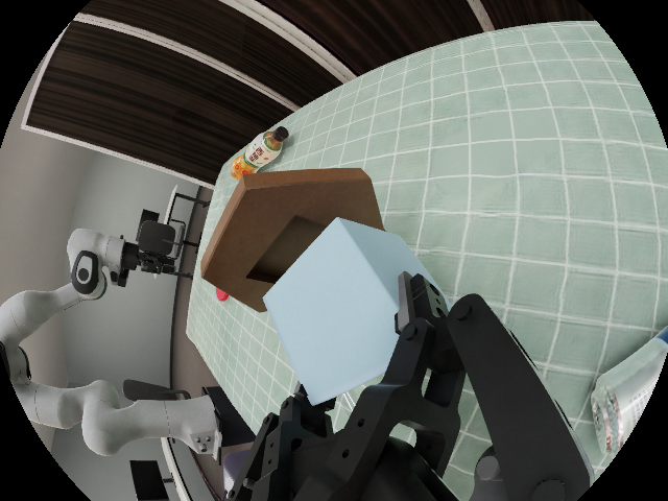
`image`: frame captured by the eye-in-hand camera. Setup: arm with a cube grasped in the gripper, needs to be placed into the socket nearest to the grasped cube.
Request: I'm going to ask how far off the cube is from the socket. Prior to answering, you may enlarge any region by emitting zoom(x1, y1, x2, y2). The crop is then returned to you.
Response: zoom(180, 50, 540, 410)
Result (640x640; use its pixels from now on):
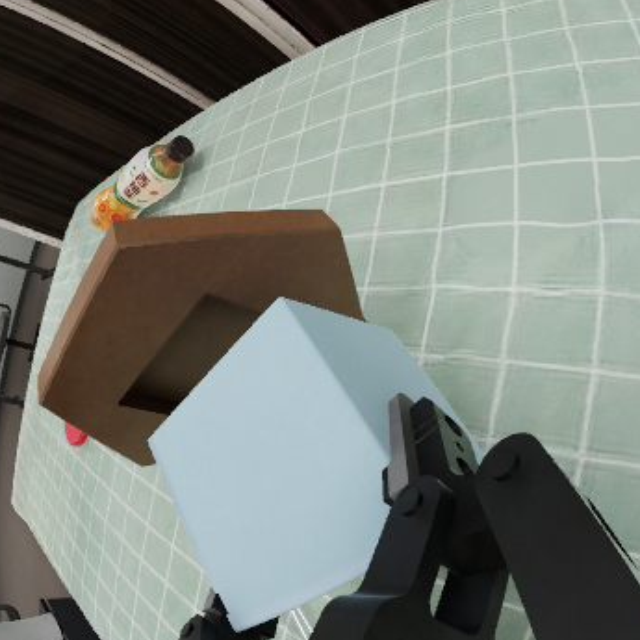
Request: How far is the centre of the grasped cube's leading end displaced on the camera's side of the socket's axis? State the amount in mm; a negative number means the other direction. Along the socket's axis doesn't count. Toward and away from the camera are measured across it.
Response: +27.1
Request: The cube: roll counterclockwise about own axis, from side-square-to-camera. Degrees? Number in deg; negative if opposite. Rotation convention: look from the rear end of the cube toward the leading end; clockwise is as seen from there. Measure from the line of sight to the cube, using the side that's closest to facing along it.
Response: +33
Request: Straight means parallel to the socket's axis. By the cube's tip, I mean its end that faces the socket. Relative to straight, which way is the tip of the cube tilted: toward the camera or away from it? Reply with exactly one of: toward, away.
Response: toward
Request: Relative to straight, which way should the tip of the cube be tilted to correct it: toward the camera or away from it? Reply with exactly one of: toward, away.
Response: away
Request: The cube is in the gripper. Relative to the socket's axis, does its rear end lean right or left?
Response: right
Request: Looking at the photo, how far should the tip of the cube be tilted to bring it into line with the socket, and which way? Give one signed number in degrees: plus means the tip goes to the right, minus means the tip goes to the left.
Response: 4°
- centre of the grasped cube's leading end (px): (275, 385)
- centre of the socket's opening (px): (220, 372)
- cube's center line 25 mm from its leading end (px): (310, 444)
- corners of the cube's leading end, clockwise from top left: (266, 290), (392, 329), (280, 436), (141, 445)
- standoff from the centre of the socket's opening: 36.2 mm
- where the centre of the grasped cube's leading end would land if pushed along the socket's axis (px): (241, 317)
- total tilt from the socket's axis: 9 degrees
